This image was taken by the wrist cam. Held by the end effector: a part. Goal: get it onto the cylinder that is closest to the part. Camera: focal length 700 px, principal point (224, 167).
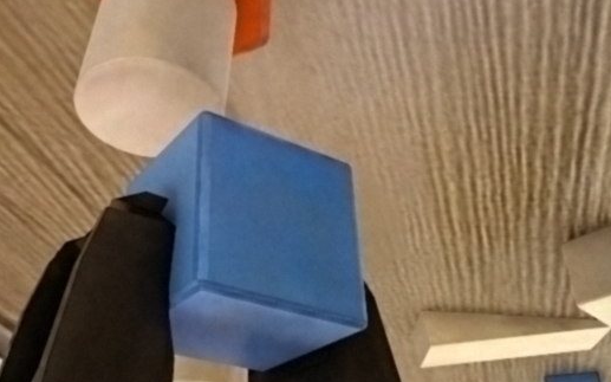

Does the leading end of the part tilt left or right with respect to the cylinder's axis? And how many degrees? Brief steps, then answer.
Leading end at (235, 174)
20 mm back along its center line: (235, 282)
If it were straight, that would be at (226, 278)
The difference has a component of 10.2 px right
At about 6.34 px/mm, that's 10.2 / 6.34 = 1.6 mm
Its rear end leans asin(1.6 / 20) = 5° that way, so its leading end points left
So: left, 5 deg
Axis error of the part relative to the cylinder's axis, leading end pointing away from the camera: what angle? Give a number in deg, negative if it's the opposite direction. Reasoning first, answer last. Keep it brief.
If it were straight, the part would be seen about 54° from end-on
It's seen about 58° from end-on
Its rear end leans 58 - 54 = 4° away from the camera, so its leading end points towards the camera
So: -4
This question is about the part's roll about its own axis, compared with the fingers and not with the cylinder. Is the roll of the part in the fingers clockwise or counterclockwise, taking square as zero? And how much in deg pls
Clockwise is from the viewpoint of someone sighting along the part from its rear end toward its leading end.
counterclockwise, 1 deg
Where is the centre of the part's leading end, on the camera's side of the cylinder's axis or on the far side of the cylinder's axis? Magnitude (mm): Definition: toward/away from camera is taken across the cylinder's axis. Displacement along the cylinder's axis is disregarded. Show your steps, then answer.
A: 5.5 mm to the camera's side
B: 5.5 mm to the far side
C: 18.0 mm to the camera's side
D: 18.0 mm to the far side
Leading end at (235, 174), cylinder at (148, 113)
Gap along the axis ≈ 15.3 mm
Pushed straight on, it lands at (241, 107)
Its miss has a component of 19.0 px towards the camera
Scale that way ≈ 3.45 px/mm
Offset = 19.0 / 3.45 = 5.5 mm
So: A
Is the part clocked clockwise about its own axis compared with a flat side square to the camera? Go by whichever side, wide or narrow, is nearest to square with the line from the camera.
yes
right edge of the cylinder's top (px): (223, 124)
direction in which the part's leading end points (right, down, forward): [0.01, -0.85, 0.53]
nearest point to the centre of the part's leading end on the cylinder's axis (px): (136, 178)
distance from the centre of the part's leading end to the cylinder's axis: 18.1 mm
